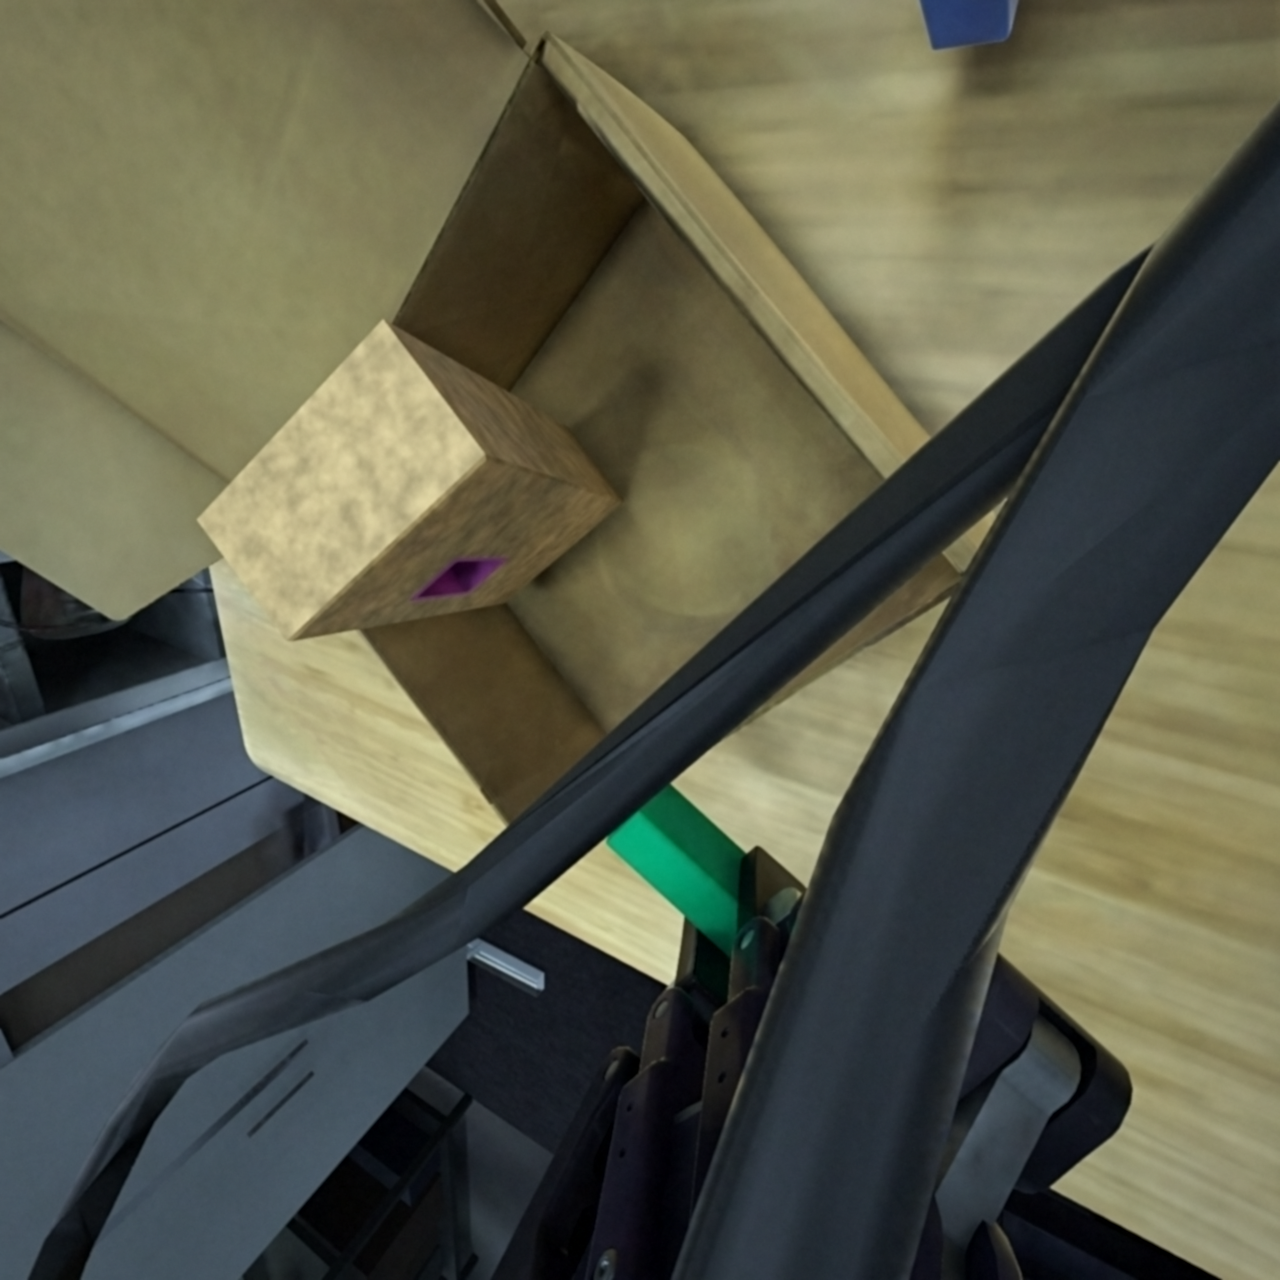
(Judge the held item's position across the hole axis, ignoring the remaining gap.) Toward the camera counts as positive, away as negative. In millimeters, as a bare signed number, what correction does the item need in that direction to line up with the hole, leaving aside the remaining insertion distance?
4.8

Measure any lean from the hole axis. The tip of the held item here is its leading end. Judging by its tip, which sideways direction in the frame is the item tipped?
Left

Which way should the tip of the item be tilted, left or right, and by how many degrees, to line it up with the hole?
Right, 10 degrees
